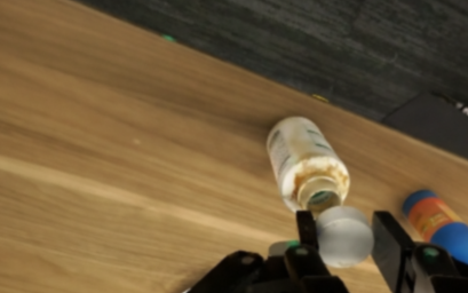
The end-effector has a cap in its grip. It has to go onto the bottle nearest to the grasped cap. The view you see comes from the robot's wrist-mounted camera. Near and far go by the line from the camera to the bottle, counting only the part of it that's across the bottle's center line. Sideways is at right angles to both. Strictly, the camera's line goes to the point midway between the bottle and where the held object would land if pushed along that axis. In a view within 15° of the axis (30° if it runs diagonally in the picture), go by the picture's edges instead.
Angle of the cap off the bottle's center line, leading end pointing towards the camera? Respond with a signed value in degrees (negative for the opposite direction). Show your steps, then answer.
If it were straight, the cap would be seen about 40° from end-on
It's seen about 35° from end-on
Its tail end leans 40 - 35 = 5° nearer to the camera, so its leading end points further from the camera
So: -5
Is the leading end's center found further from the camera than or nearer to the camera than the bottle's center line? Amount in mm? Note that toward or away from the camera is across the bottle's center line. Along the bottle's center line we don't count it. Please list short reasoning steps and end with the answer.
Leading end at (339, 230), bottle at (324, 205)
Gap along the axis ≈ 33.2 mm
Pushed straight on, it lands at (322, 194)
Its miss has a component of 10.5 px nearer to the camera
Scale that way ≈ 1.52 px/mm
Offset = 10.5 / 1.52 = 6.9 mm
So: Nearer, 6.9 mm
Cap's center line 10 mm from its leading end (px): (343, 243)
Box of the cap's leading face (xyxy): [310, 205, 369, 254]
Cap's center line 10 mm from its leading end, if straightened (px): (346, 243)
